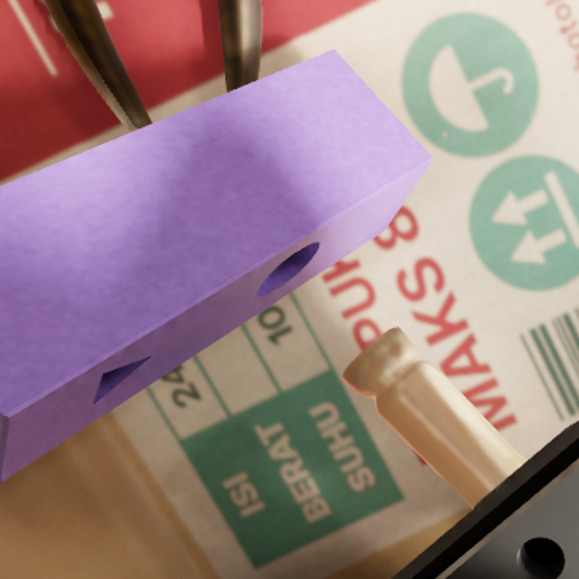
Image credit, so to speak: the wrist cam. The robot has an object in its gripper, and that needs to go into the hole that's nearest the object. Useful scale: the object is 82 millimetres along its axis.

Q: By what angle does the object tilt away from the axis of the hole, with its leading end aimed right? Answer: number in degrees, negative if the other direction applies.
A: 0
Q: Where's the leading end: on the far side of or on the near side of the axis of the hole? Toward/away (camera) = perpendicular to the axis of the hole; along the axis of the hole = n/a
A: near side
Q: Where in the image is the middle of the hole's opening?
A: (289, 269)
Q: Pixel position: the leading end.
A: (368, 350)
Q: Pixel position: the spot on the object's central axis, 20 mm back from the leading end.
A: (440, 424)
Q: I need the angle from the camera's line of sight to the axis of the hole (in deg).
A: 78
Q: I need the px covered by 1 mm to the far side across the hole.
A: 1.2
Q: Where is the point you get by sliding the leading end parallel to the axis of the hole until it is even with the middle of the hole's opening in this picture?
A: (286, 267)
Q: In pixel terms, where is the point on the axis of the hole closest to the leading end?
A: (369, 351)
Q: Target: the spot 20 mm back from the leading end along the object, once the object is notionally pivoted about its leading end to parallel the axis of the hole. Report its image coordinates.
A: (441, 424)
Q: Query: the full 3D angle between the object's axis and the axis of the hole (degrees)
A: 0
